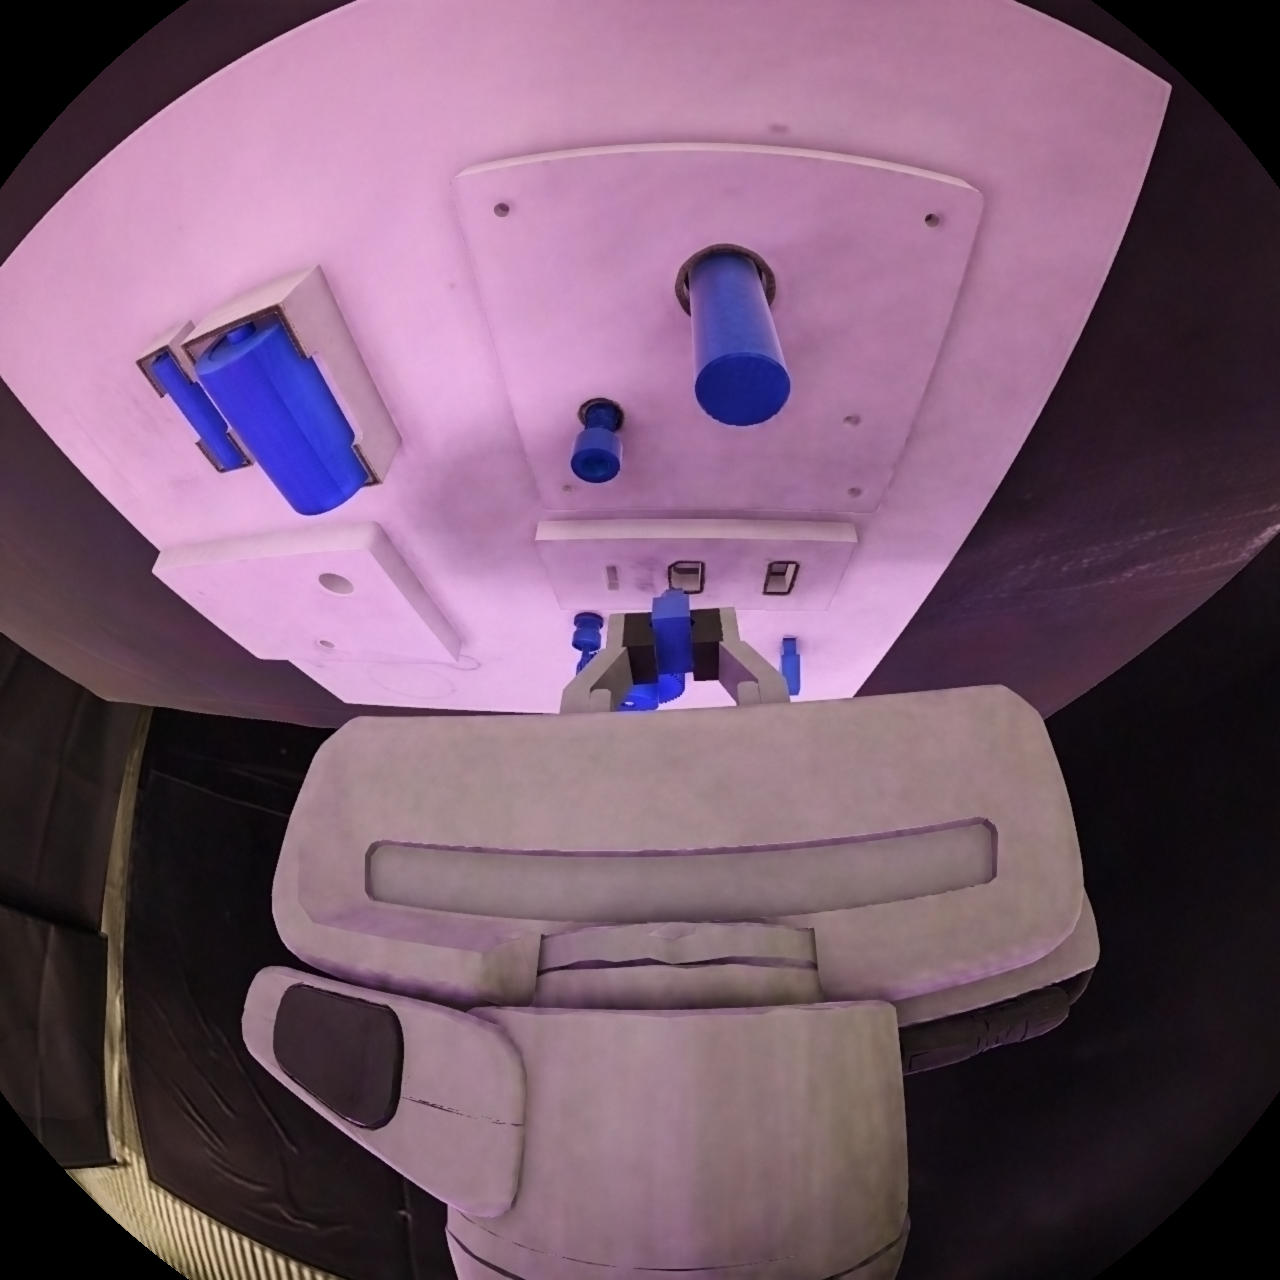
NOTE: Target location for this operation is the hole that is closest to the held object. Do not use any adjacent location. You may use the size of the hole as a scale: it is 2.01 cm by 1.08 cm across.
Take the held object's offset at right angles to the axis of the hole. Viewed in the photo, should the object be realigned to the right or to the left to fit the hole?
Right

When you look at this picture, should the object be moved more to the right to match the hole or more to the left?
right

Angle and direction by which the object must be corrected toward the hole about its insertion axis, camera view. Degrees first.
5° clockwise

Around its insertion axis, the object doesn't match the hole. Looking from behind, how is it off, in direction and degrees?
Counter-clockwise by 5°

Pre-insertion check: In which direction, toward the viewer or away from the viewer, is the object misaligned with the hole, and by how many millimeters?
Toward the viewer, 7.0 mm

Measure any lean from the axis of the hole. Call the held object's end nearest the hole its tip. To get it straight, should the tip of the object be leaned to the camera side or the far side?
Lean it 32° to the camera side.

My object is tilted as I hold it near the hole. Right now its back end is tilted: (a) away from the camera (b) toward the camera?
b
